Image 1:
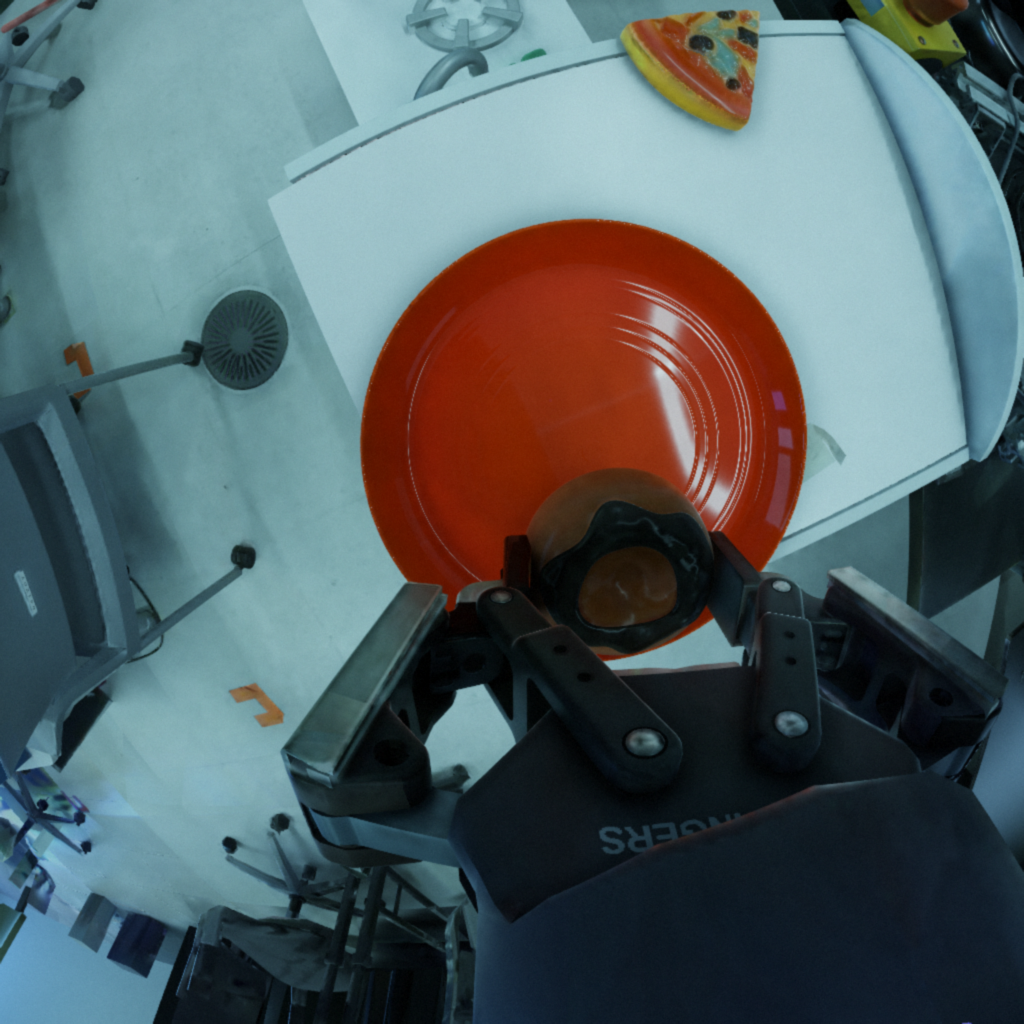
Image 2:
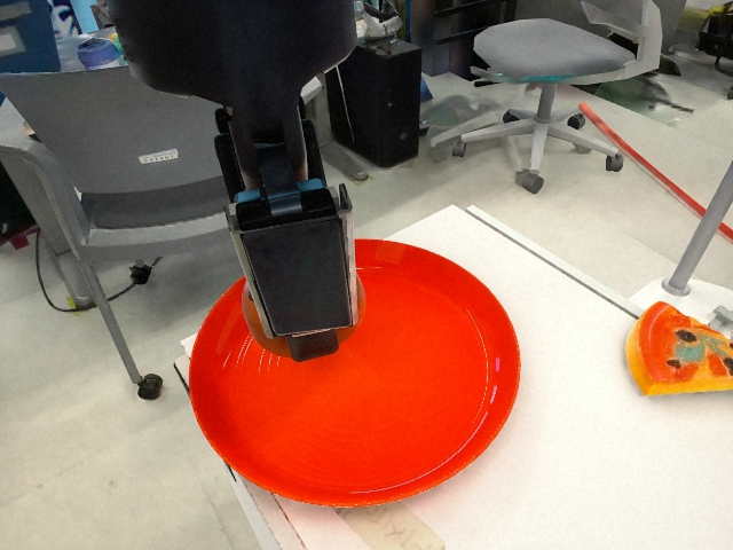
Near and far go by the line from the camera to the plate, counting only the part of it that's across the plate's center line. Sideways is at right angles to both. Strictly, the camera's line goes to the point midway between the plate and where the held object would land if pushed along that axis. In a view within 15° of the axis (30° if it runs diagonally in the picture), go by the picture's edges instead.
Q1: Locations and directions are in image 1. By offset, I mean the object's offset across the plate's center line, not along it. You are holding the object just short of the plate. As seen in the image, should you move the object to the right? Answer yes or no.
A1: Yes
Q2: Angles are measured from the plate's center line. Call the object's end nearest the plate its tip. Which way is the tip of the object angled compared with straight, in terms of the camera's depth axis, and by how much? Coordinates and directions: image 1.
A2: Toward the camera, 4°
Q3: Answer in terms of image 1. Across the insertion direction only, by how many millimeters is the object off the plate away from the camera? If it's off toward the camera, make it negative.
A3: +20 mm
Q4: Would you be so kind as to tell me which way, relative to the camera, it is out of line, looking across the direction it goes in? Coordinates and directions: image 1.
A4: Away from the camera
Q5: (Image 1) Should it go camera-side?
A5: Yes.
